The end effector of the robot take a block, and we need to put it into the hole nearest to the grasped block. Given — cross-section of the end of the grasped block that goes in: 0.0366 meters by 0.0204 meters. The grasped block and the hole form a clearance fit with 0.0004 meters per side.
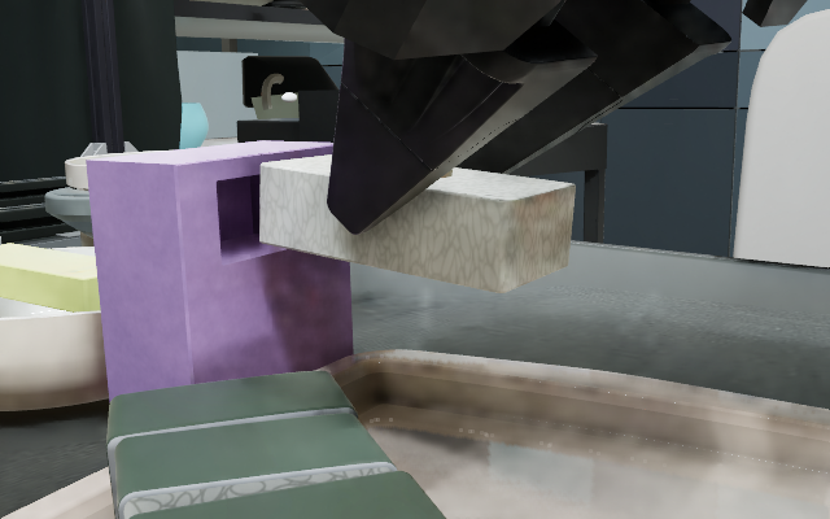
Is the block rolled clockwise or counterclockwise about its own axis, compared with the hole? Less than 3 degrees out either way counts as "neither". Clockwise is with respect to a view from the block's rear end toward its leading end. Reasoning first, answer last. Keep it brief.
Across its leading end, its midline runs from (302, 232) to (304, 157)
Matched to the hole, that would run from (302, 232) to (303, 157)
So it's rolled about 1° clockwise
So: neither

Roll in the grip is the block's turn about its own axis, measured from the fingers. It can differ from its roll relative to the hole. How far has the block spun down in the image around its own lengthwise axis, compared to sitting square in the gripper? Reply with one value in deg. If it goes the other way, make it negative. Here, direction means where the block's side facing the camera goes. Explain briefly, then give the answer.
Across its leading end, its midline runs from (302, 232) to (304, 157)
Square in the fingers, that would run from (304, 232) to (302, 157)
So it's rolled about 4° up in the image
So: -4

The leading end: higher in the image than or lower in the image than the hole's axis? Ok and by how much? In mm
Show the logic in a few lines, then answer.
Leading end at (303, 195), hole at (271, 213)
Gap along the axis ≈ 3.1 mm
Pushed straight in, it lands at (294, 194)
Its miss has a component of 20.2 px up in the image
Scale that way ≈ 3.77 px/mm
Offset = 20.2 / 3.77 = 5.4 mm
So: higher, 5.4 mm

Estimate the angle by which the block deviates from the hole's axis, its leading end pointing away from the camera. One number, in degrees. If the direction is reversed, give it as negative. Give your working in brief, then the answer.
Leading end at (303, 195)
50 mm back along its center line: (465, 222)
If it were straight, that would be at (463, 206)
The difference has a component of 3.5 px away from the camera
At about 2.16 px/mm, that's 3.5 / 2.16 = 1.6 mm
Its rear end leans asin(1.6 / 50) = 2° that way, so its leading end points towards the camera
So: -2

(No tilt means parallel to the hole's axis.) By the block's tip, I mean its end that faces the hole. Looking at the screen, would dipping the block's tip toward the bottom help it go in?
Yes

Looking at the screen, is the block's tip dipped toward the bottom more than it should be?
No

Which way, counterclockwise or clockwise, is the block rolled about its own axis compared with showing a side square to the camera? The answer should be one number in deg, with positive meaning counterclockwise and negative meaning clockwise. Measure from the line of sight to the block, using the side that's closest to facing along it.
12

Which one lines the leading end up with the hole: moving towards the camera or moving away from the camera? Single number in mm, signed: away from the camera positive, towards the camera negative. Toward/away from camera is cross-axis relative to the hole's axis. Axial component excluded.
-8.5

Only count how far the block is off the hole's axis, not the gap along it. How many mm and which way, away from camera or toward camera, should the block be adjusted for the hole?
8.5 mm toward the camera.
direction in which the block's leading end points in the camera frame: [-0.84, -0.17, 0.52]
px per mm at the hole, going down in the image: 3.8
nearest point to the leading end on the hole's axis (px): (280, 213)
